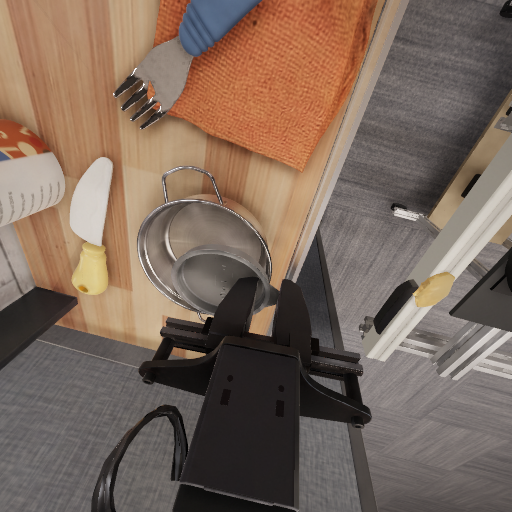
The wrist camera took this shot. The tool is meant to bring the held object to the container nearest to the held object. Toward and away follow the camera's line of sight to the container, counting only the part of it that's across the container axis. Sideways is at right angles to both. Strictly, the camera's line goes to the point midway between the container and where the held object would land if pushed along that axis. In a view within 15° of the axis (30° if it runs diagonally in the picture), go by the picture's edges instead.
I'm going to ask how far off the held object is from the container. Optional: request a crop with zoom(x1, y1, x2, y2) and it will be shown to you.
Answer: zoom(60, 90, 360, 390)
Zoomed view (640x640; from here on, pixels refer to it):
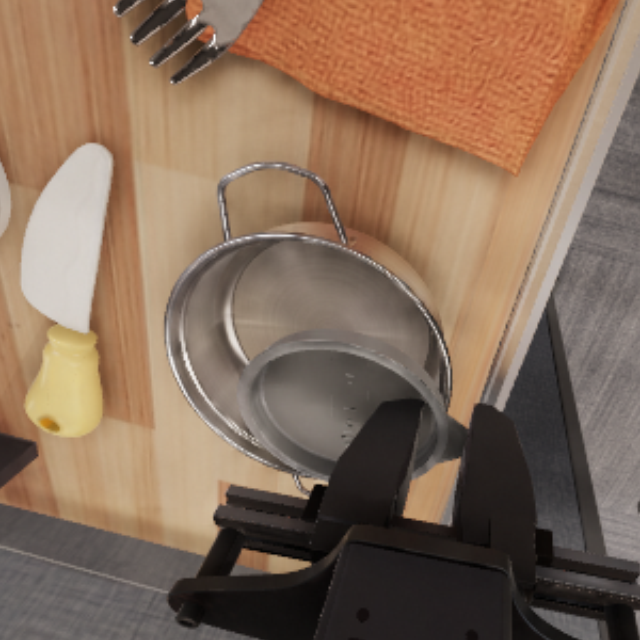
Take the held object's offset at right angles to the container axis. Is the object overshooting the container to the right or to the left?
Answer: right
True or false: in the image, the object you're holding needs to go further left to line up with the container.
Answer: True
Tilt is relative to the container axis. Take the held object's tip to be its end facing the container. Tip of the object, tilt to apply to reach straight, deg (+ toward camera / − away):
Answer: -7.8°
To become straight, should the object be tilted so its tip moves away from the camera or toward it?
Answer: It should be tilted so its tip moves away from the camera.
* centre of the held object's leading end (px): [348, 404]
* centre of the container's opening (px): [305, 375]
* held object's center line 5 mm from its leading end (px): [344, 416]
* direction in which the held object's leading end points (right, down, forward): [0.15, -0.64, 0.76]
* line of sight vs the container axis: 39.5 deg
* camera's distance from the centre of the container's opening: 17.4 cm
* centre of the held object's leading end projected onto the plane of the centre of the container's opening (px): [356, 384]
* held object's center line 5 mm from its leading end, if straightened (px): [344, 414]
